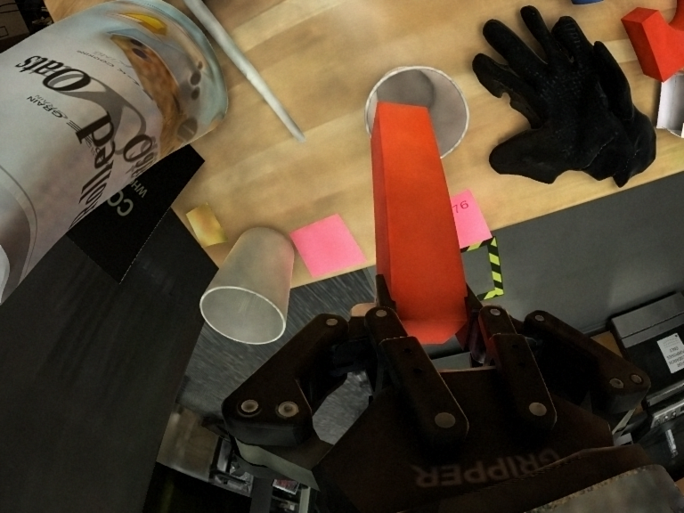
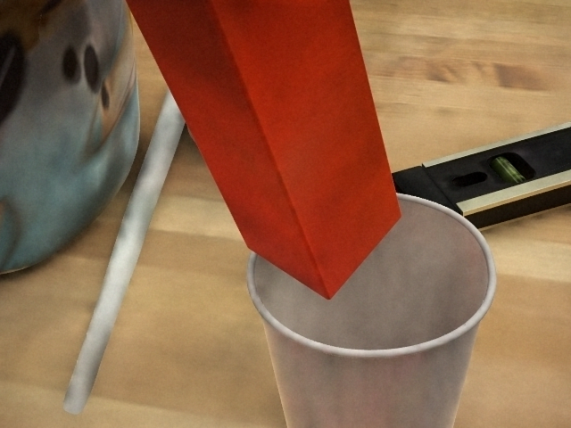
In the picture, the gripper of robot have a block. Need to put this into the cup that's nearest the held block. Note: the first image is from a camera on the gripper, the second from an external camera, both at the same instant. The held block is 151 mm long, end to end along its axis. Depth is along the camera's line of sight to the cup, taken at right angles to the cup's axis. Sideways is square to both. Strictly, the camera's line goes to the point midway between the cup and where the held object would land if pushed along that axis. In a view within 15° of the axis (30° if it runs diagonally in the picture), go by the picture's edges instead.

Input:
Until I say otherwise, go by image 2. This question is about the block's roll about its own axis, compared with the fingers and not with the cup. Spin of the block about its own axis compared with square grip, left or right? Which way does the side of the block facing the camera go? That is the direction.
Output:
left
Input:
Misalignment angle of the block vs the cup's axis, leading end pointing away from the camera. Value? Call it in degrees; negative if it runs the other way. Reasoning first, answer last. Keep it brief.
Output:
If it were straight, the block would be seen about 51° from end-on
It's seen about 34° from end-on
Its tail end leans 51 - 34 = 17° toward the camera, so its leading end points away from the camera
Answer: 17
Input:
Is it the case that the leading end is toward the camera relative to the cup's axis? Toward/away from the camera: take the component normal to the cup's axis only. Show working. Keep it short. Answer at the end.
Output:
Image 2: leading end at (324, 232), cup at (371, 264)
Image 1: leading end at (397, 124), cup at (418, 118)
Let g be the gap along the axis, d the offset away from image 2's camera, and s the offset to the right in image 2
s ≈ -14.7 mm
In image 2 it looks 10.2 mm out along the axis: 0.75 g + 0.66 d + 0.02 s = 10.2
In image 1 it looks -2.0 mm out along the axis: 0.31 g - 0.95 d - 0.11 s = -2.0
Solving: g = 8.3 mm, d = 6.5 mm
Answer: no
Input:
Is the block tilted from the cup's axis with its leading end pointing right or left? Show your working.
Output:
Leading end at (324, 232)
50 mm back along its center line: (289, 136)
If it were straight, that would be at (319, 98)
The difference has a component of 30.0 px left
At about 3.54 px/mm, that's 30.0 / 3.54 = 8.5 mm
Its tail end leans asin(8.5 / 50) = 10° that way, so its leading end points right
Answer: right
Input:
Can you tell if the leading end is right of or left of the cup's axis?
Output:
left
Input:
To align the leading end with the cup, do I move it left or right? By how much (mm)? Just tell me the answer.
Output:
right, 14.7 mm
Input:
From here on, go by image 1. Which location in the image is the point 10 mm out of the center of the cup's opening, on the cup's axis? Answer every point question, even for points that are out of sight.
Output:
(419, 121)
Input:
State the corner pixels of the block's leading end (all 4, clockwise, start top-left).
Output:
(377, 100), (427, 106), (415, 145), (370, 141)
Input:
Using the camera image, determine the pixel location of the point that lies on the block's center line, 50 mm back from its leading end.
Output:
(405, 173)
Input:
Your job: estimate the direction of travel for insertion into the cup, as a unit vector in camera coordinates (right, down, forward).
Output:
[0.07, -0.64, 0.76]
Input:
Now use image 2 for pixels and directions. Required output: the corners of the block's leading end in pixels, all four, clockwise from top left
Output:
(319, 168), (403, 216), (329, 302), (246, 248)
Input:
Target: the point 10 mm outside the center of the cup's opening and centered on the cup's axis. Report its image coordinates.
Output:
(371, 240)
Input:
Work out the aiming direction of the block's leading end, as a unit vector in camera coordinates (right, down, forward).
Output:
[0.23, 0.55, 0.81]
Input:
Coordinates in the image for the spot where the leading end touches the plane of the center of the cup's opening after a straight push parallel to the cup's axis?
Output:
(324, 252)
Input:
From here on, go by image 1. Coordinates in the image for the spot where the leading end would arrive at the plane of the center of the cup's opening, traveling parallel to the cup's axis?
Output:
(396, 121)
